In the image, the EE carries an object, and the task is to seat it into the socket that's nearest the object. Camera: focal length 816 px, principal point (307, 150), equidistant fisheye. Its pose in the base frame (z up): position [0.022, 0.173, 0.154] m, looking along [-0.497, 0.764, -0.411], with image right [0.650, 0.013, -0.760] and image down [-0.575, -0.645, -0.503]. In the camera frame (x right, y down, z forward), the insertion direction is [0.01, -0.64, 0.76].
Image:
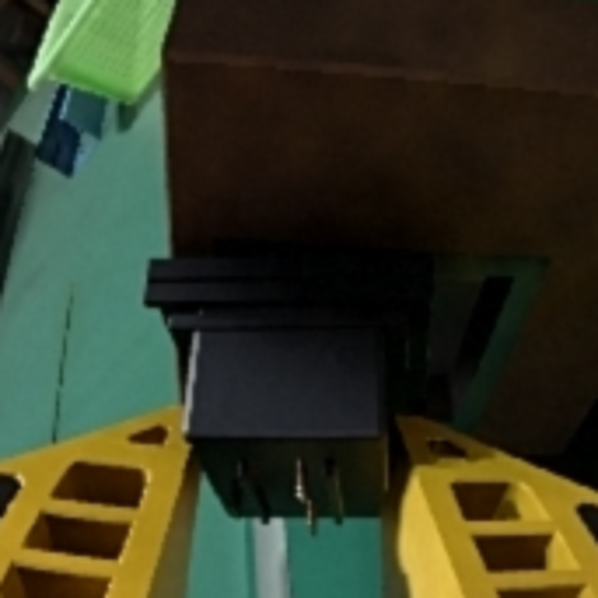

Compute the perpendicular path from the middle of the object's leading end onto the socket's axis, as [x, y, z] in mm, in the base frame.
[-2.1, 0.0, -16.7]

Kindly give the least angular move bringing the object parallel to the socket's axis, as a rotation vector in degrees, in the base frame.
[-4, 0, 6]

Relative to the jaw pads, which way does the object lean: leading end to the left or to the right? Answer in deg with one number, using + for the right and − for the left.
0

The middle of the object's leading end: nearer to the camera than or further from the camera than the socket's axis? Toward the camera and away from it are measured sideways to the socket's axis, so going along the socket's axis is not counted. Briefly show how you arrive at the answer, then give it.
Leading end at (301, 330), socket at (363, 354)
Gap along the axis ≈ 3.9 mm
Pushed straight in, it lands at (302, 312)
Its miss has a component of 42.5 px nearer to the camera
Scale that way ≈ 3.32 px/mm
Offset = 42.5 / 3.32 = 12.8 mm
Final answer: Nearer

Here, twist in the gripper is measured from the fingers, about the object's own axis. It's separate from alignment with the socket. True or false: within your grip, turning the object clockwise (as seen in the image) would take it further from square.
False

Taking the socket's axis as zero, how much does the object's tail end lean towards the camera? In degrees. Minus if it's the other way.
-7

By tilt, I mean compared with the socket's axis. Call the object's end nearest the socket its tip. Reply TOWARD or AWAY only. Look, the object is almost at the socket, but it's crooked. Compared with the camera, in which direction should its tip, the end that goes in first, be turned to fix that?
AWAY

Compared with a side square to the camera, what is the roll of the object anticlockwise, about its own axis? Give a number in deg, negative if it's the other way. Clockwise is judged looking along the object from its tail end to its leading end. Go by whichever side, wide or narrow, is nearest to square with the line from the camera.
7

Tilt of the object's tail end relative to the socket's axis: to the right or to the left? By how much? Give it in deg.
1° left

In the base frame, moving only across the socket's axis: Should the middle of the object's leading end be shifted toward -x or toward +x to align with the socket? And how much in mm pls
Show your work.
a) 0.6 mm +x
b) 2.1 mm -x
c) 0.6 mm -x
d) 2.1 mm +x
Move to the right ≈ 11.0 mm, along [0.67, 0.00, -0.74]
Move further from the camera ≈ 12.8 mm, along [-0.74, 0.00, -0.67]
x: 11.0 × 0.67 + 12.8 × -0.74 = -2.1 mm
Final answer: b

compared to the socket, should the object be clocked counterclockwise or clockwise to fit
clockwise

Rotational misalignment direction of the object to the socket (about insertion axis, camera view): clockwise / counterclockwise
counterclockwise

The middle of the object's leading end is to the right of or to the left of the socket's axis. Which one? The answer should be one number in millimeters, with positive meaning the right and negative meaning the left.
-11.0

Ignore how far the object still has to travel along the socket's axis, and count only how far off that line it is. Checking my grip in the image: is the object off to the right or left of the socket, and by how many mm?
Left, 11.0 mm

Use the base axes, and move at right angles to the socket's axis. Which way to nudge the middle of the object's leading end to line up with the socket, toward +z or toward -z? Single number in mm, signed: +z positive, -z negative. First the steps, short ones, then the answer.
Move to the right ≈ 11.0 mm, along [0.67, 0.00, -0.74]
Move further from the camera ≈ 12.8 mm, along [-0.74, 0.00, -0.67]
z: 11.0 × -0.74 + 12.8 × -0.67 = -16.7 mm
Final answer: -16.7

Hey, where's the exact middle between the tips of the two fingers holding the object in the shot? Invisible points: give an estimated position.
(296, 440)

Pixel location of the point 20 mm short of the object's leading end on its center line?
(297, 438)

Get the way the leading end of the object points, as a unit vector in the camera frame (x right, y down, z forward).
[0.03, -0.73, 0.68]
